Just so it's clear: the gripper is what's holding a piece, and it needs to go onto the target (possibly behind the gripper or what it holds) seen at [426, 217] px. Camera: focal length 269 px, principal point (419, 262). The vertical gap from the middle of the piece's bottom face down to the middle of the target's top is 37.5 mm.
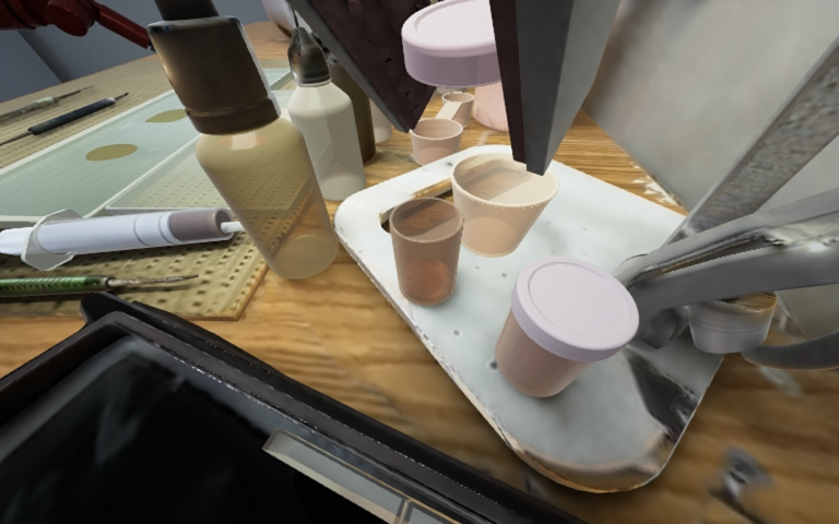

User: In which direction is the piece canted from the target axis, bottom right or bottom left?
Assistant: Right
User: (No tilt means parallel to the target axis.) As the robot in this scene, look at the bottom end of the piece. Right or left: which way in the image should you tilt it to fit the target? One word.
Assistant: left
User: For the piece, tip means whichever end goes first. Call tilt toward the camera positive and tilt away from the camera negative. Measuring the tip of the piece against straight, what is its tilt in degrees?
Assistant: -10°
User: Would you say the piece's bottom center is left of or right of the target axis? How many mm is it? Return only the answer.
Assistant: Right, 8.0 mm
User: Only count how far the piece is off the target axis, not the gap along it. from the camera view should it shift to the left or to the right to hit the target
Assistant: to the left
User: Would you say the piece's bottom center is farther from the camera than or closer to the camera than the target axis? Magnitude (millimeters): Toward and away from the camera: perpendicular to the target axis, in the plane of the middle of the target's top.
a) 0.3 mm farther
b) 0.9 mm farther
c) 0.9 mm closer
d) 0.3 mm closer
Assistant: c
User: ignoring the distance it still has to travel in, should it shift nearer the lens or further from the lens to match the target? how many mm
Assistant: further from the lens, 0.9 mm
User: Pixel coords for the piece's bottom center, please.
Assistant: (470, 56)
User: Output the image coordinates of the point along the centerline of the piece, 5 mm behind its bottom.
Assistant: (471, 20)
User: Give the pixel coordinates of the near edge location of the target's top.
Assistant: (423, 243)
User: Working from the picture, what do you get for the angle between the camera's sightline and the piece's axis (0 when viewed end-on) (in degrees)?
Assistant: 70°
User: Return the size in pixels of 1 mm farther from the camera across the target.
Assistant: 2.2
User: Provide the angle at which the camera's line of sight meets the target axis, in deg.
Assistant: 52°
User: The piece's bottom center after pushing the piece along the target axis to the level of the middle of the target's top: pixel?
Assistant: (454, 220)
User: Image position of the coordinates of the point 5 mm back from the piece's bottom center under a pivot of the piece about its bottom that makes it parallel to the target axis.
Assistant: (474, 19)
